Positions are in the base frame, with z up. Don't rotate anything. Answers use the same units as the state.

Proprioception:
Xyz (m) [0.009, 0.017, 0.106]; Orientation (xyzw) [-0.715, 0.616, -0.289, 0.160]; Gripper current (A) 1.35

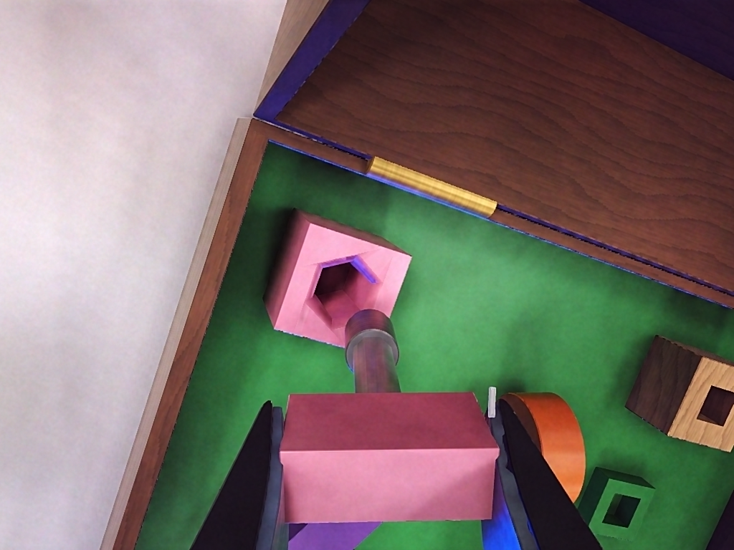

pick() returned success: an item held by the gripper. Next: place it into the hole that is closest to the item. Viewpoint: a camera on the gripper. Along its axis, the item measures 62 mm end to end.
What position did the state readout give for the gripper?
[0.009, 0.017, 0.106]
